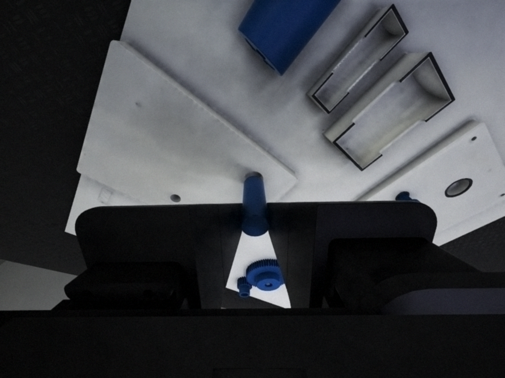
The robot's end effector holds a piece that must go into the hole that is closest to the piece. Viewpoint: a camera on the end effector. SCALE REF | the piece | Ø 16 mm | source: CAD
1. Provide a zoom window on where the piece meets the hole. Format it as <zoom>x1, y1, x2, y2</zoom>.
<zoom>190, 140, 300, 250</zoom>
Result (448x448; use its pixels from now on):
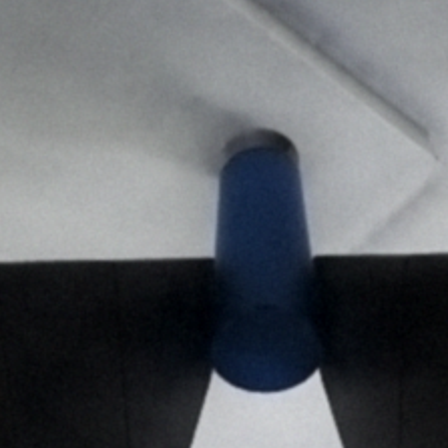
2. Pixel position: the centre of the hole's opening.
[258, 164]
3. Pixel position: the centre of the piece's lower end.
[260, 182]
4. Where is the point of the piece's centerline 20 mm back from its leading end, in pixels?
[262, 238]
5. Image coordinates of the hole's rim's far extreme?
[260, 197]
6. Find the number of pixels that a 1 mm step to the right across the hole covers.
4.8
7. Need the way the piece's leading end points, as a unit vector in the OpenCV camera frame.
[-0.01, -0.50, 0.87]
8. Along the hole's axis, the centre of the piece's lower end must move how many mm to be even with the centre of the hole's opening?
10 mm
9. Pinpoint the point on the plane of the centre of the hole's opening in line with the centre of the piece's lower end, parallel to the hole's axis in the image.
[259, 154]
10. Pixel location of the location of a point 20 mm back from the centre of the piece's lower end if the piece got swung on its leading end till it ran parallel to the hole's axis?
[263, 247]
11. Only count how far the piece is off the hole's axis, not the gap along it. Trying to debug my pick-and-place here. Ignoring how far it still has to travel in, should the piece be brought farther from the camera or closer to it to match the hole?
Farther
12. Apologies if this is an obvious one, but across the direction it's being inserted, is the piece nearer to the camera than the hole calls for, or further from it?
nearer
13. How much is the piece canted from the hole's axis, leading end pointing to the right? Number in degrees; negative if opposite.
0
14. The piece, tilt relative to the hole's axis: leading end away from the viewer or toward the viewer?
away
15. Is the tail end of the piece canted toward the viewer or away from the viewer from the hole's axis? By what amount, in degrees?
5° toward
